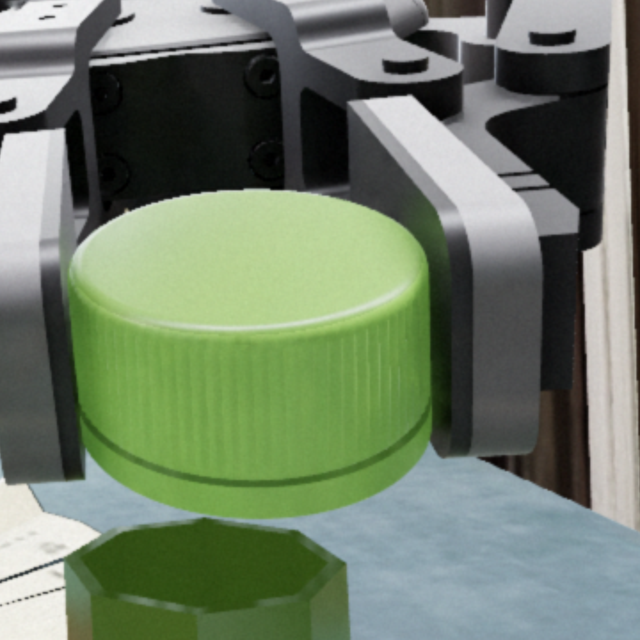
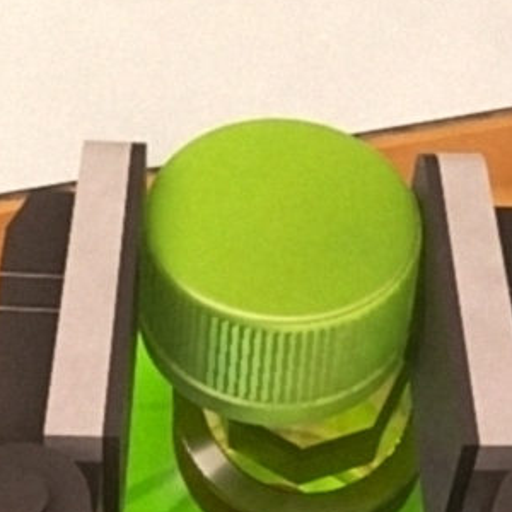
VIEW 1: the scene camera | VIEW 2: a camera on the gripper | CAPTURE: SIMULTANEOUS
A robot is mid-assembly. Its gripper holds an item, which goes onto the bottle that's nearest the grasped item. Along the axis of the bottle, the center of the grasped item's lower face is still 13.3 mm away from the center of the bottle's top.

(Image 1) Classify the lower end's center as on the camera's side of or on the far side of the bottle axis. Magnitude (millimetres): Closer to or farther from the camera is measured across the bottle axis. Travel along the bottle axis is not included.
0.4 mm to the camera's side
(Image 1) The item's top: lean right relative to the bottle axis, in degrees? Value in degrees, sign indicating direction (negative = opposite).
0
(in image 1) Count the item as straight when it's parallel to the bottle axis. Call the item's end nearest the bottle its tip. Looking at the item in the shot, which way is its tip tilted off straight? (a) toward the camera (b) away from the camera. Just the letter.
b
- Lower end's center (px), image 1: (249, 412)
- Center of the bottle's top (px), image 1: (200, 559)
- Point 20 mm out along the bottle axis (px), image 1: (189, 336)
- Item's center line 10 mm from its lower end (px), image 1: (243, 311)
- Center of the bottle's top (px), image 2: (311, 353)
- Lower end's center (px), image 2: (274, 308)
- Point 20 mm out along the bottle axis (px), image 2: (321, 296)
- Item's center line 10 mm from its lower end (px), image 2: (279, 248)
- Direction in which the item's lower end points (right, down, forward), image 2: [-0.08, 0.80, 0.60]
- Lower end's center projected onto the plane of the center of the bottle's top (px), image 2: (271, 345)
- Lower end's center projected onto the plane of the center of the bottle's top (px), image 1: (256, 562)
